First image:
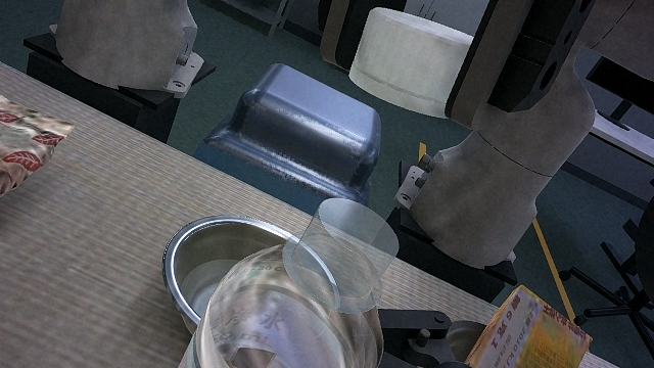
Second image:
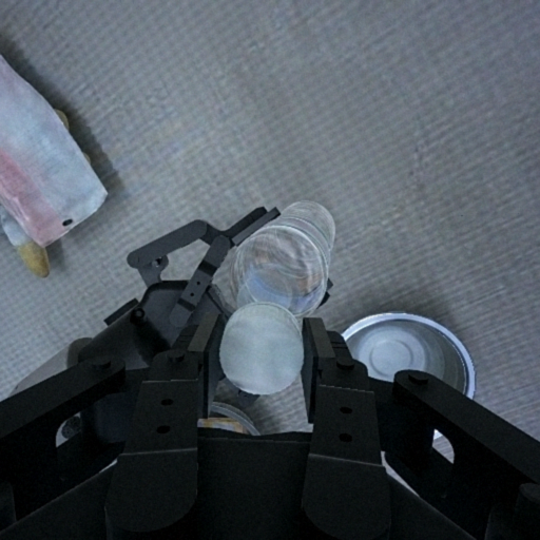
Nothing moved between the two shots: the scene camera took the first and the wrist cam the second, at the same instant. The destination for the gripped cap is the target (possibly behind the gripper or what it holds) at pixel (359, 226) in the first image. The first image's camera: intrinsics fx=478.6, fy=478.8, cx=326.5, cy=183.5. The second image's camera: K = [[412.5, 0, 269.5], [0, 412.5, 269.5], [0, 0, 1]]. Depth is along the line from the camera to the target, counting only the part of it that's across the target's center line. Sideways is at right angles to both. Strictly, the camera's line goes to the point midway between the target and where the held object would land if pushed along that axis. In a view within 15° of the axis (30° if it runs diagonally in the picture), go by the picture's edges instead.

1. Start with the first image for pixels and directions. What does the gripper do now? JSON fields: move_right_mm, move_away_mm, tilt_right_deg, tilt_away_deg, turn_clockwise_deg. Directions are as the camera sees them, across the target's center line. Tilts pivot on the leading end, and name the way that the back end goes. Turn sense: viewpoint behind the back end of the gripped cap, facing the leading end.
{"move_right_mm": 6.8, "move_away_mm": -3.6, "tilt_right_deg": 9, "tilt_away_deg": 0, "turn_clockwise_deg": 0}
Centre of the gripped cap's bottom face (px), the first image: (408, 93)
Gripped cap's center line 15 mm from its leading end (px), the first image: (431, 32)
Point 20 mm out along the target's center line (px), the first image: (394, 168)
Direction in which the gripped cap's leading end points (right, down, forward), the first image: [-0.28, 0.85, 0.44]
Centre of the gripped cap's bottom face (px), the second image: (262, 339)
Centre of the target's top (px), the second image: (262, 303)
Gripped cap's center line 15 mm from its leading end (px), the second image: (261, 355)
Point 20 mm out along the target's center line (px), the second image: (253, 318)
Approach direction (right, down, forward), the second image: [0.18, -0.26, 0.95]
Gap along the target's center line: 37.5 mm
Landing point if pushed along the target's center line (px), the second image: (278, 306)
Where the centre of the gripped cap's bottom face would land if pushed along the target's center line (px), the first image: (341, 208)
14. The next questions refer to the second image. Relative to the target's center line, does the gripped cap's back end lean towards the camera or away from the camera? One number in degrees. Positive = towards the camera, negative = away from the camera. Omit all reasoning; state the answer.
7
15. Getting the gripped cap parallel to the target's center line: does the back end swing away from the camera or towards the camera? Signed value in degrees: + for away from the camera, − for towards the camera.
7
